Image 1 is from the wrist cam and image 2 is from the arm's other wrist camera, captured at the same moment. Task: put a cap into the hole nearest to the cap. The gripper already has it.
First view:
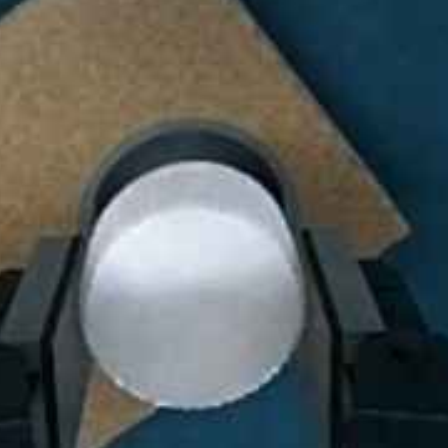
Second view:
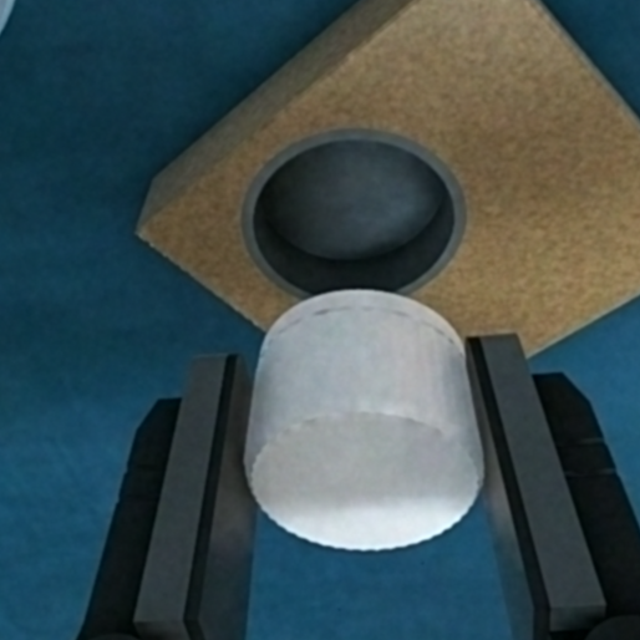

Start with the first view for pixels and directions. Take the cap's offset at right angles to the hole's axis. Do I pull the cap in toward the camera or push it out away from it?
Push it out away from the camera, 5.1 mm.

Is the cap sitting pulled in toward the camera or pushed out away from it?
Pulled in toward the camera, 5.1 mm.
